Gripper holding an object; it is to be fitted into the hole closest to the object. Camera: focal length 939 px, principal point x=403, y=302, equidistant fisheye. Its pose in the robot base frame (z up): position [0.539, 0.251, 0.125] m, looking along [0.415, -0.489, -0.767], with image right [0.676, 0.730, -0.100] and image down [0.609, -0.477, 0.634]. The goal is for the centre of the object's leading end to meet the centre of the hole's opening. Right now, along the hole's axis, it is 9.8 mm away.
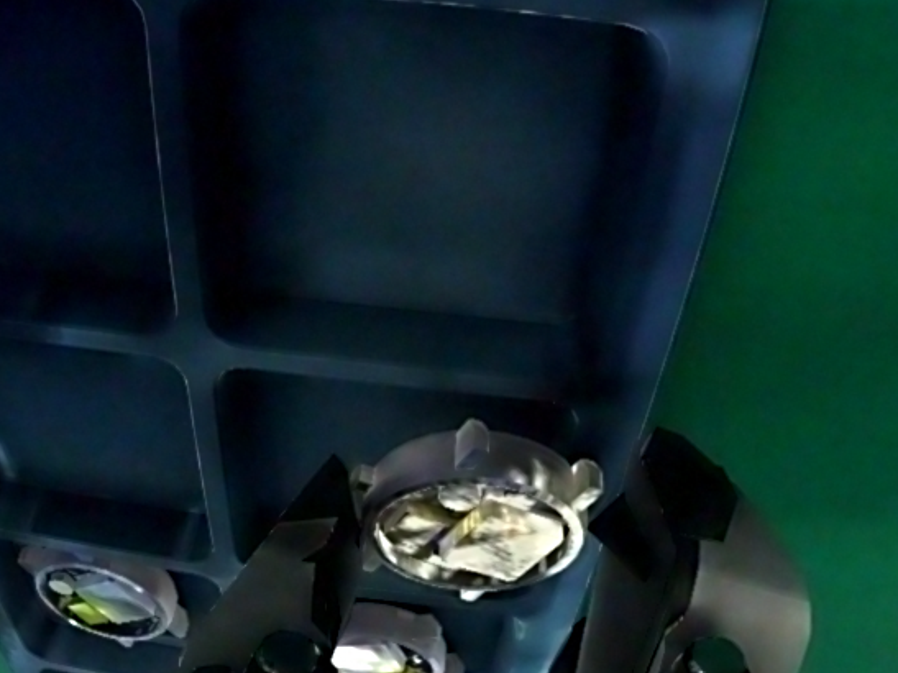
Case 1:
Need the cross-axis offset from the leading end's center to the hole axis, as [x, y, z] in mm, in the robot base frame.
[1.7, -23.3, 0.0]

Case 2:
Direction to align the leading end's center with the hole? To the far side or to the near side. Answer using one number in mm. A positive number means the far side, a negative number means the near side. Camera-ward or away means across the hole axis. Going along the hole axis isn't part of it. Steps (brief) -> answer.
Leading end at x=475, y=490, hole at x=388, y=501
Gap along the axis ≈ 9.8 mm
Pushed straight in, it lands at x=477, y=447
Its miss has a component of 62.1 px to the near side
Scale that way ≈ 3.5 px/mm
Offset = 62.1 / 3.5 = 17.7 mm
Answer: 17.7

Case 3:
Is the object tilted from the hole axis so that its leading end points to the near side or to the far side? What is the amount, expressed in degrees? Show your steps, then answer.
Leading end at x=475, y=490
10 mm back along its center line: x=473, y=541
If it were straight, that would be at x=472, y=538
The difference has a component of 3.0 px to the far side
At about 3.63 px/mm, that's 3.0 / 3.63 = 0.8 mm
Its tail end leans asin(0.8 / 10) = 5° that way, so its leading end points to the near side
Answer: near side, 5°

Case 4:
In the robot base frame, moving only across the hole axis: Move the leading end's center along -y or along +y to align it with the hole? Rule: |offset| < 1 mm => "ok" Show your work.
Move right ≈ -15.1 mm, along [0.71, 0.70, 0.00]
Move to the far side ≈ 17.8 mm, along [0.70, -0.71, 0.00]
y: -15.1 × 0.7 + 17.8 × -0.71 = -23.2 mm
Answer: -y

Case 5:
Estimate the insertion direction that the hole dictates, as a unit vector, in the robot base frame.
[0.00, 0.00, -1.00]

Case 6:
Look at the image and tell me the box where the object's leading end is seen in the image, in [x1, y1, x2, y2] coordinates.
[368, 424, 581, 545]

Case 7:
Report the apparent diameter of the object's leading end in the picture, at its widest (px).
214 px

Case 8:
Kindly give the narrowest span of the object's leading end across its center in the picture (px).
121 px

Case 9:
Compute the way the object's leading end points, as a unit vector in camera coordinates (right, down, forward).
[0.08, -0.70, 0.71]

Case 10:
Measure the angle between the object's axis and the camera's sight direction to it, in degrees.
56°

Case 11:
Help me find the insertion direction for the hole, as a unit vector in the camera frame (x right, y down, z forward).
[0.10, -0.63, 0.77]

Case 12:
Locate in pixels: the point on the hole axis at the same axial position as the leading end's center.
x=382, y=542
